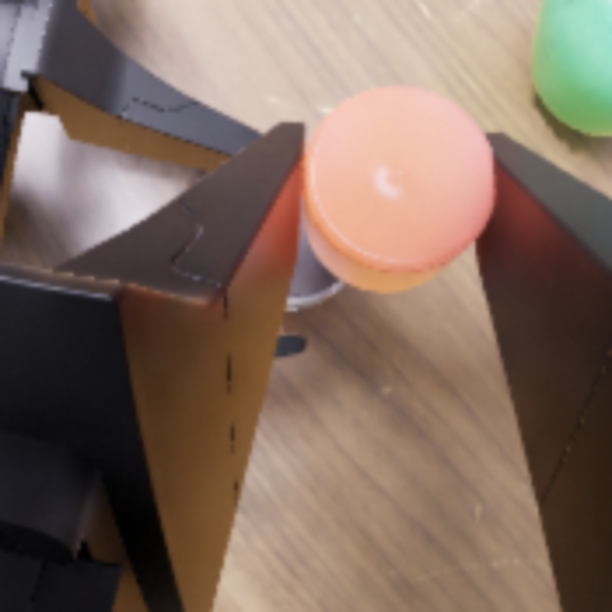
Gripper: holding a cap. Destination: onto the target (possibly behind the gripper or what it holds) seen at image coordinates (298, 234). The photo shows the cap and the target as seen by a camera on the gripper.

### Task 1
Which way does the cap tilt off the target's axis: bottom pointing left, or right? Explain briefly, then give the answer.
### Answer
Bottom at (385, 212)
20 mm back along its center line: (398, 183)
If it were straight, that would be at (416, 191)
The difference has a component of 18.2 px left
At about 6.84 px/mm, that's 18.2 / 6.84 = 2.7 mm
Its tail end leans asin(2.7 / 20) = 8° that way, so its bottom points right
So: right

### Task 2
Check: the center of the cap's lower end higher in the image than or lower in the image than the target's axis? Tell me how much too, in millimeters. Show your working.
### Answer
Bottom at (385, 212), target at (298, 234)
Gap along the axis ≈ 10.1 mm
Pushed straight on, it lands at (373, 221)
Its miss has a component of 15.6 px up in the image
Scale that way ≈ 5.41 px/mm
Offset = 15.6 / 5.41 = 2.9 mm
So: 2.9 mm higher

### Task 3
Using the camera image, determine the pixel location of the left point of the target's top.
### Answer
(228, 231)

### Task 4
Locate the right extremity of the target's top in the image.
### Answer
(366, 236)

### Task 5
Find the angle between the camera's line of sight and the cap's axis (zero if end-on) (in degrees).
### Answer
13
